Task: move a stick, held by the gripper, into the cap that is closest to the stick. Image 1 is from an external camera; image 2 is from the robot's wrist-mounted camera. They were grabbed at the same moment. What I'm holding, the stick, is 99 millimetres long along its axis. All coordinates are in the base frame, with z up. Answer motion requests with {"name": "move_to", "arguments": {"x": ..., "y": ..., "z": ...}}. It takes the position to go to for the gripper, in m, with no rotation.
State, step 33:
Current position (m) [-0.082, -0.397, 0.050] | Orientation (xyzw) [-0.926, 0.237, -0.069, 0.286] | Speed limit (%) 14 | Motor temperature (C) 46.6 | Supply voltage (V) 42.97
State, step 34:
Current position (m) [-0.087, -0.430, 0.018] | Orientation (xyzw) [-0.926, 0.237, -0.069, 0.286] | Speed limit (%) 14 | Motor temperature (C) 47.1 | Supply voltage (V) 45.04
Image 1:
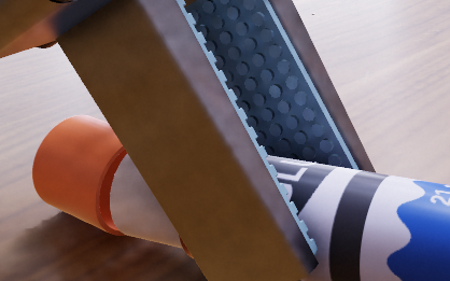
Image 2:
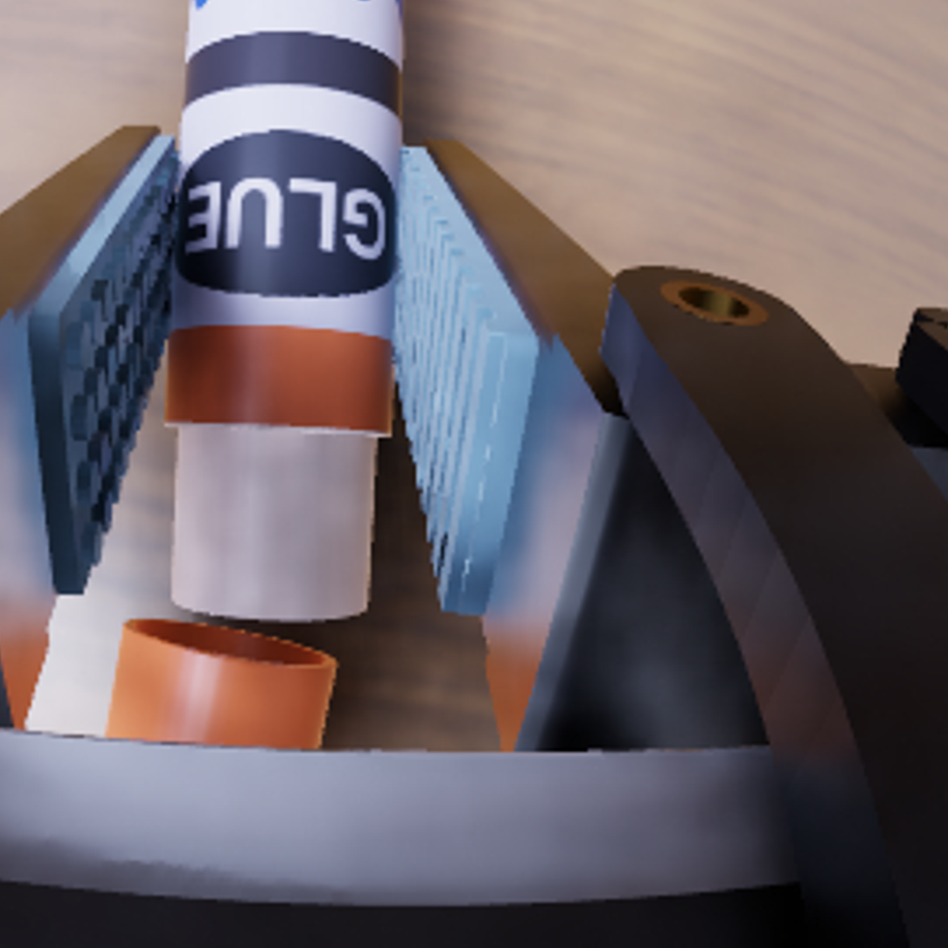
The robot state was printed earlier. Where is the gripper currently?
[-0.087, -0.430, 0.018]
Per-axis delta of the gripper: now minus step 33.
[-0.005, -0.033, -0.032]
